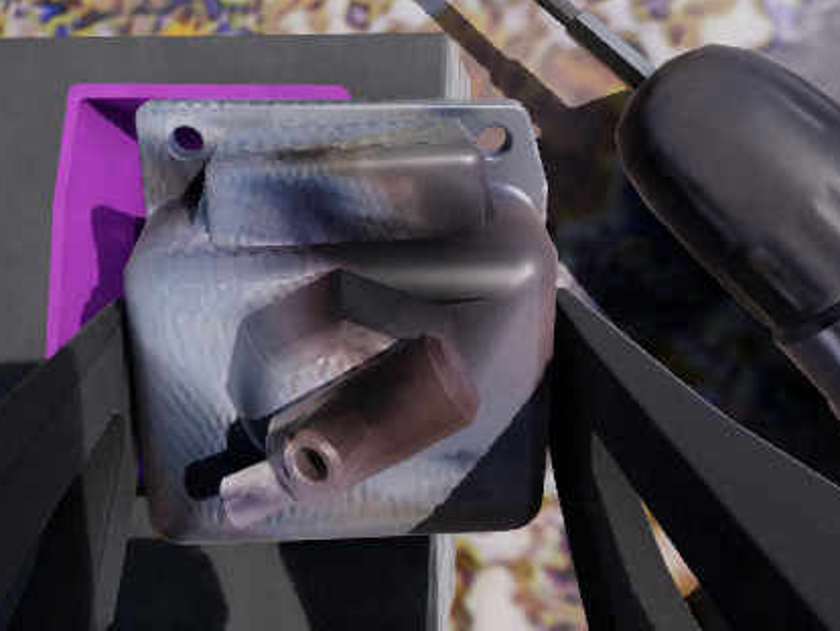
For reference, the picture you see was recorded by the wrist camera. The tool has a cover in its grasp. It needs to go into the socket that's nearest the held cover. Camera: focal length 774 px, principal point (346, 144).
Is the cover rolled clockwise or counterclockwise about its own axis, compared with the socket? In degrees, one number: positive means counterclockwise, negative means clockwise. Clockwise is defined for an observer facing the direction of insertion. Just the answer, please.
0

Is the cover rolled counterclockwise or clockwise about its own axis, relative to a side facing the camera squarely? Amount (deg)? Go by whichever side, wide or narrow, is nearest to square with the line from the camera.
Clockwise, 2°

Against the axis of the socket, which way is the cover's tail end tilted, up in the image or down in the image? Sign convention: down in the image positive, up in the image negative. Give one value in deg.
25

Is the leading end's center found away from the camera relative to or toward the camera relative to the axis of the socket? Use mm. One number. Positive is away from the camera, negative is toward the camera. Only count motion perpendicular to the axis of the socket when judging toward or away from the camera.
-31

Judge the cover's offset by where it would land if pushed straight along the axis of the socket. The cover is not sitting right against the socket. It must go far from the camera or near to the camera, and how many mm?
Far from the camera, by 31 mm.

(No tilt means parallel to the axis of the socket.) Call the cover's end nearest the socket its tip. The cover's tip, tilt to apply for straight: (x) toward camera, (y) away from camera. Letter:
x

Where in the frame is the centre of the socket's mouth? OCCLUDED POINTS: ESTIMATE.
(201, 279)

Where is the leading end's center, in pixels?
(347, 313)

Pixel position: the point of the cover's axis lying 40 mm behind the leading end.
(353, 504)

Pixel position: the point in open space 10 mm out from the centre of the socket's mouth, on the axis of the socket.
(177, 283)

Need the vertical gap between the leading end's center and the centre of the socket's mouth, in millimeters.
20 mm

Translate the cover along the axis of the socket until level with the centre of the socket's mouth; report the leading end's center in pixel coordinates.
(374, 300)

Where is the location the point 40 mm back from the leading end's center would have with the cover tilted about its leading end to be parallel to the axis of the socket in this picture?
(254, 356)
